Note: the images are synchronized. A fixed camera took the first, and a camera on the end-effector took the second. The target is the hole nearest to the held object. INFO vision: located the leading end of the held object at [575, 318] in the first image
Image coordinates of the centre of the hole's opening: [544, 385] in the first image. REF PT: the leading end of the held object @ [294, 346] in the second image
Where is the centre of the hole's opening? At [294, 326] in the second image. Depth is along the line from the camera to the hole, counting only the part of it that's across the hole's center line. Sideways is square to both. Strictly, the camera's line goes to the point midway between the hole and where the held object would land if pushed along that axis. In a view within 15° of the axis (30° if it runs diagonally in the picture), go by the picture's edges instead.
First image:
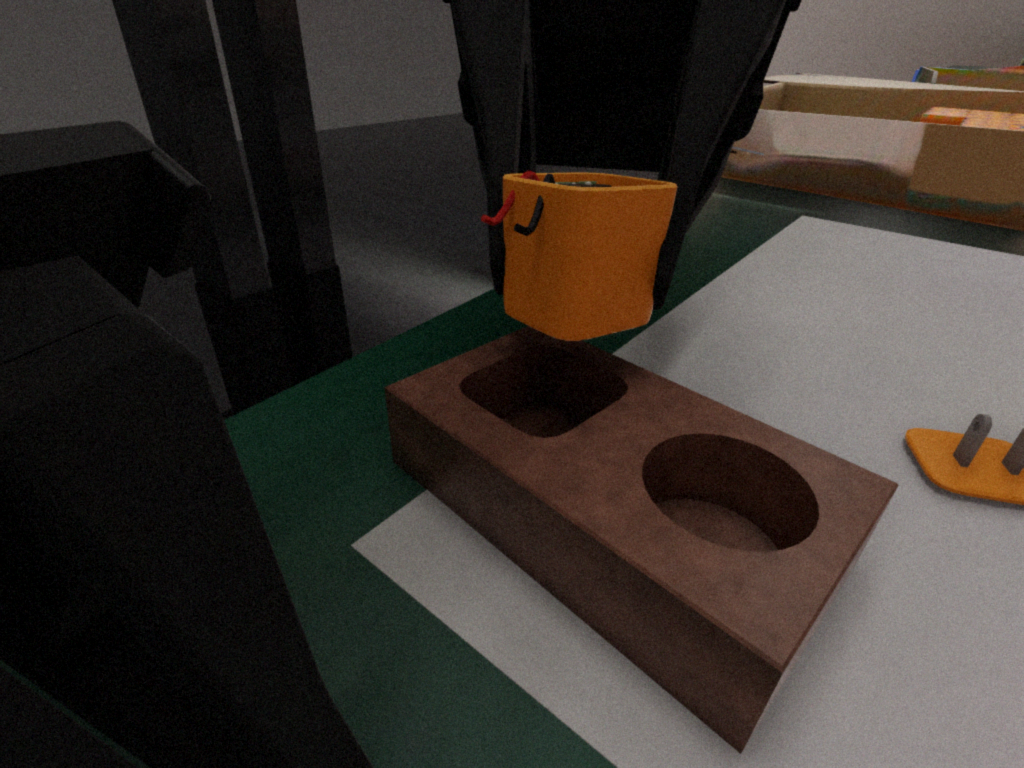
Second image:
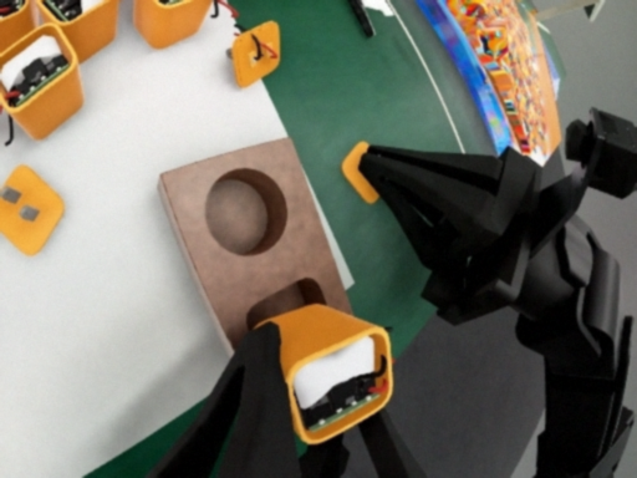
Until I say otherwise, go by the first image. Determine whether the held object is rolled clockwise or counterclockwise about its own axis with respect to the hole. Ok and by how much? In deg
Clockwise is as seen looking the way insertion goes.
9° clockwise

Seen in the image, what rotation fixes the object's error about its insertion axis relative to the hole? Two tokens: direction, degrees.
anticlockwise 9

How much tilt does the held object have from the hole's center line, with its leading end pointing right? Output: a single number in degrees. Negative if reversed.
0

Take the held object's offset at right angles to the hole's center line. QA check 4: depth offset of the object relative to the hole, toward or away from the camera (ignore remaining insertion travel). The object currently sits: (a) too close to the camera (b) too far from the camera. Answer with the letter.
b

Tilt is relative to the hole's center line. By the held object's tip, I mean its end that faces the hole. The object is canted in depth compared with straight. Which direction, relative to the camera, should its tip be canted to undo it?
Away from the camera
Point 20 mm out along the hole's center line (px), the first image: [548, 317]
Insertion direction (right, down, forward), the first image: [-0.02, 0.84, 0.54]
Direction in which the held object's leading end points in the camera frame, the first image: [-0.04, 0.90, 0.43]
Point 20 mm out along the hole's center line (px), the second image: [319, 337]
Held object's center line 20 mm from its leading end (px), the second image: [321, 369]
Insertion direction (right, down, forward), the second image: [-0.55, 0.04, 0.83]
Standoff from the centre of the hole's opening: 17.0 mm
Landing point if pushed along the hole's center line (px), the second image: [274, 335]
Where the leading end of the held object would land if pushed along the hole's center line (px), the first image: [570, 374]

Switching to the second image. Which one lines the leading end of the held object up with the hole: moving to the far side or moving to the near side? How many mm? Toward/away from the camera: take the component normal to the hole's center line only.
6.5 mm to the far side
